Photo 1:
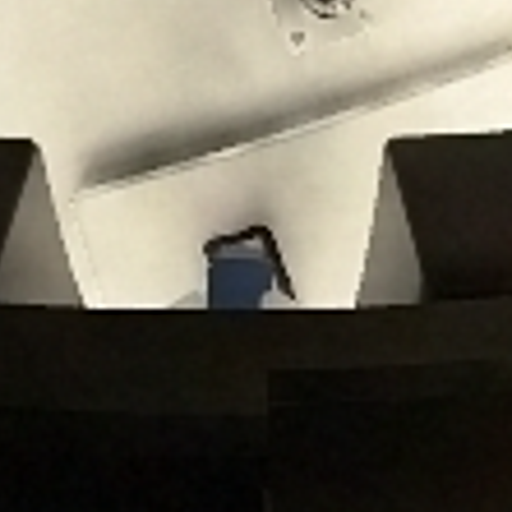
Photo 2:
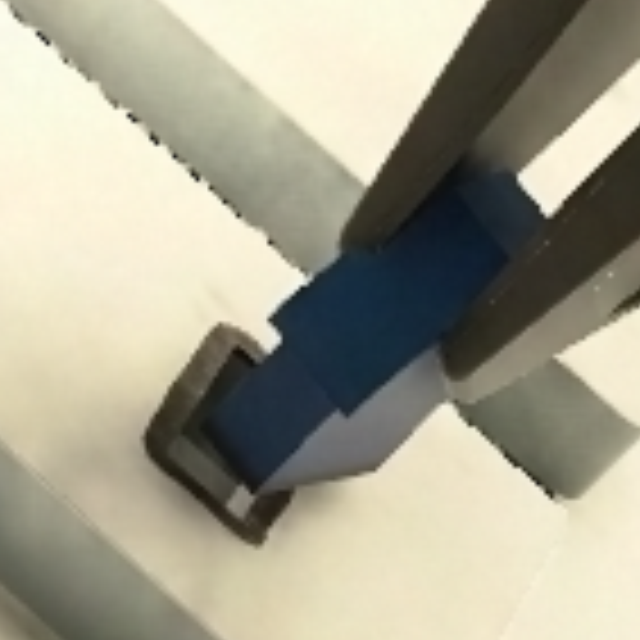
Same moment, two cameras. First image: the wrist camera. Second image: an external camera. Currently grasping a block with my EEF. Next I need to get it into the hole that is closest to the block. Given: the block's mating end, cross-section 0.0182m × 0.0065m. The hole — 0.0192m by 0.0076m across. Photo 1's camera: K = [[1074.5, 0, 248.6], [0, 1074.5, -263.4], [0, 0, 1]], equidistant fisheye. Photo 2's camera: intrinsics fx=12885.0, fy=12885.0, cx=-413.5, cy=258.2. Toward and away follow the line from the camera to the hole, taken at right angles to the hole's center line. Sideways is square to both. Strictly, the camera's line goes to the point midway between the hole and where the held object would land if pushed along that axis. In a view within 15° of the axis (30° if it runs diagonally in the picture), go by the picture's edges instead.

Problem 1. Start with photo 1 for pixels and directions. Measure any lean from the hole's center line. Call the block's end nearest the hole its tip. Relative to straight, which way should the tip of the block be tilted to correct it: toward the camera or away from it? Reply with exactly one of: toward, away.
away
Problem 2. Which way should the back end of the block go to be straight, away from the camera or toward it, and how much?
Toward the camera, 4 degrees.
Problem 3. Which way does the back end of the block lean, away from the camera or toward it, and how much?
Away from the camera, 4 degrees.
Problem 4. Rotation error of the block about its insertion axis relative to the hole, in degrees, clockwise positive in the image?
+23
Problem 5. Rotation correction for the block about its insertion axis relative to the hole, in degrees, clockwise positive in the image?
-23
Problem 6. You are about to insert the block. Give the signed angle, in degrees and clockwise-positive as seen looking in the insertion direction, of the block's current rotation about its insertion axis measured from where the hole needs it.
+23°
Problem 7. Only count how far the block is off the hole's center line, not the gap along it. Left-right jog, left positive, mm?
-3.4 mm
